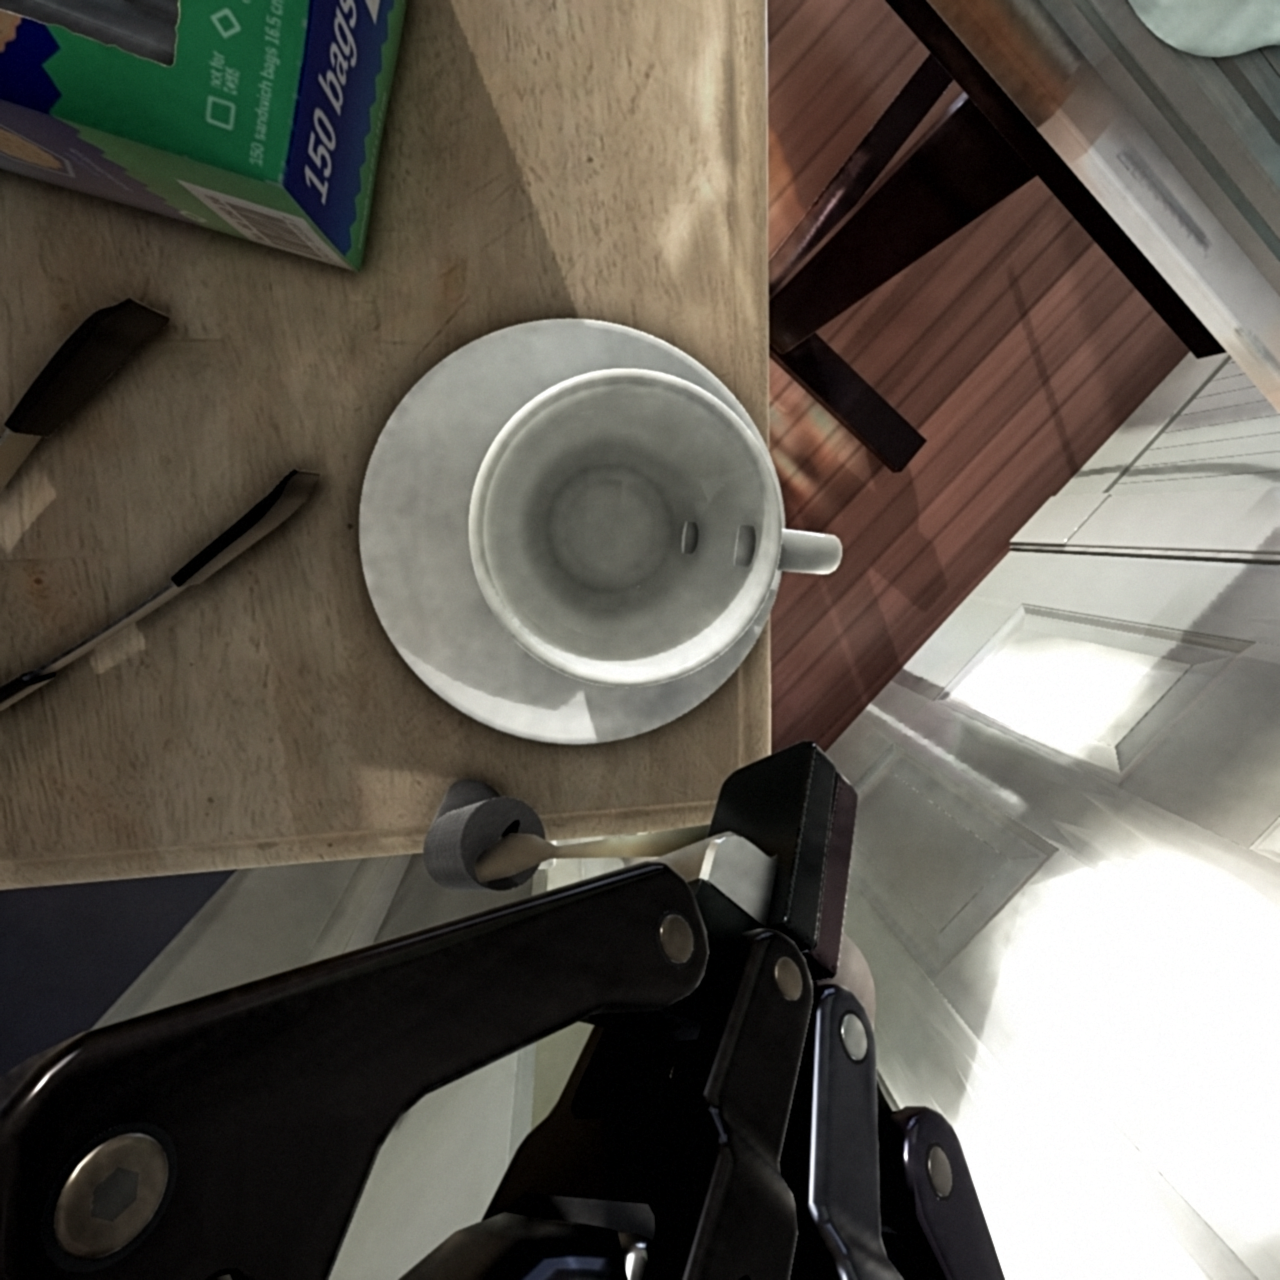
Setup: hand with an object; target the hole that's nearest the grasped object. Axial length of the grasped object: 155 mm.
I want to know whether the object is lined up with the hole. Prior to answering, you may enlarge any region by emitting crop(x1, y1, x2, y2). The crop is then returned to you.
crop(390, 770, 580, 960)
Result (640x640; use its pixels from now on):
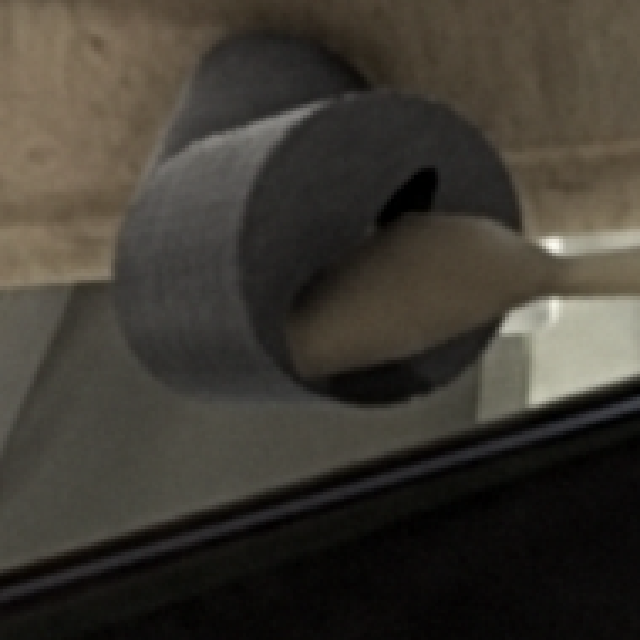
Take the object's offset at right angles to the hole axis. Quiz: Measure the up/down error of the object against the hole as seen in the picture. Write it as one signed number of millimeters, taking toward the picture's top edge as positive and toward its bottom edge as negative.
-4.4 mm
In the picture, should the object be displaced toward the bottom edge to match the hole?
No
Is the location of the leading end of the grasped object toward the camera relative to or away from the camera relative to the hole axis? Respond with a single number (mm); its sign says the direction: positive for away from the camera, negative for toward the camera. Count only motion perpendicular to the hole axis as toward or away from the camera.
-11.6
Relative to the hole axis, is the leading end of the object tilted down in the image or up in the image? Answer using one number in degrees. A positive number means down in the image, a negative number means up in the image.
0
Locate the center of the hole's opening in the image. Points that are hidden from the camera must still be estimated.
(386, 244)
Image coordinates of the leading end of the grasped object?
(302, 298)
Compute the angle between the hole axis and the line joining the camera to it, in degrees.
21
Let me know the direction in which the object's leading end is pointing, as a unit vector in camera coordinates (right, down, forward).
[-0.53, 0.29, 0.80]
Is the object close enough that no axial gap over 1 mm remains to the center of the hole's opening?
No
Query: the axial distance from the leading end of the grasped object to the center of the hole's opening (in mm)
4.8
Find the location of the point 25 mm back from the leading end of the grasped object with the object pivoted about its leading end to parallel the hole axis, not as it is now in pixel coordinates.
(390, 288)
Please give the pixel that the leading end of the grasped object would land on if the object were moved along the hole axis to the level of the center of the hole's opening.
(286, 300)
